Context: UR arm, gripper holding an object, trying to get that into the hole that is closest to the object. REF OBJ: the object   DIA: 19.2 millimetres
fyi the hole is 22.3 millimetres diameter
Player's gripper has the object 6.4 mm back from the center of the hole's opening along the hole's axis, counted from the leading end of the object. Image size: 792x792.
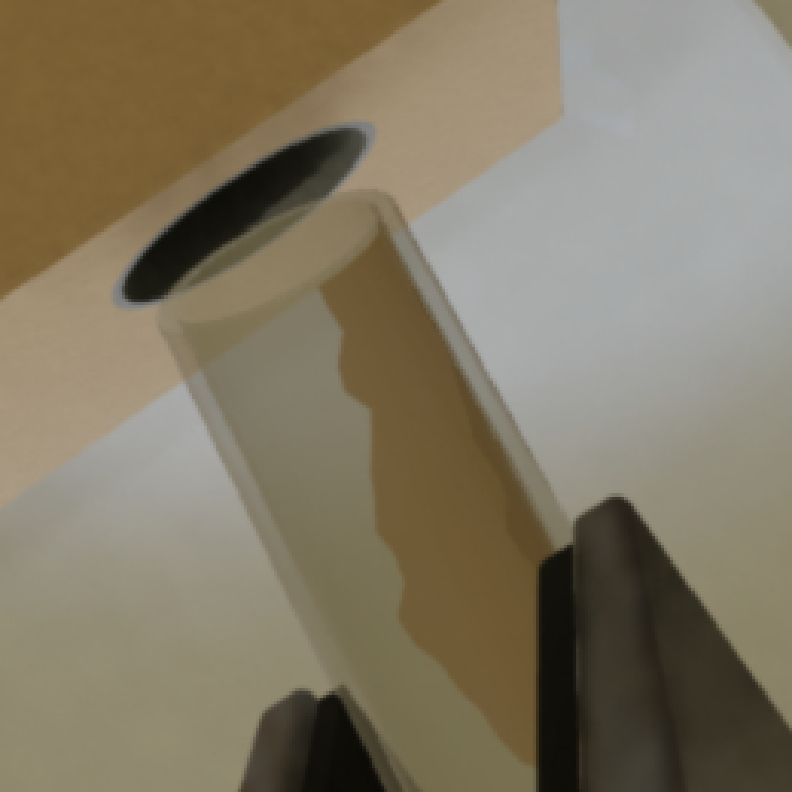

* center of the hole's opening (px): [246, 216]
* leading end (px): [276, 260]
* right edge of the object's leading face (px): [392, 197]
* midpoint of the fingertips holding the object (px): [564, 784]
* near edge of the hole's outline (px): [225, 184]
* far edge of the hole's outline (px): [265, 244]
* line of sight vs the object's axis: 73°
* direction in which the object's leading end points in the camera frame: [-0.46, -0.78, 0.42]
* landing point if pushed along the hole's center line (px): [228, 189]
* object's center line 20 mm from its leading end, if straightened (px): [431, 497]

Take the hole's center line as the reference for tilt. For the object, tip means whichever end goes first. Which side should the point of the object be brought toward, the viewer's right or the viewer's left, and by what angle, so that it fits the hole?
The viewer's left, 6°

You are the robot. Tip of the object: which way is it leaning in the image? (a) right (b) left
a

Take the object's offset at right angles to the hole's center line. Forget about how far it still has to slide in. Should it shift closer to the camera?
No

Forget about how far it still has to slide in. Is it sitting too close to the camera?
Yes

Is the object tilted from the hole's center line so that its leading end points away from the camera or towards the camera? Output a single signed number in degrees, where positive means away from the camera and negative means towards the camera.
4
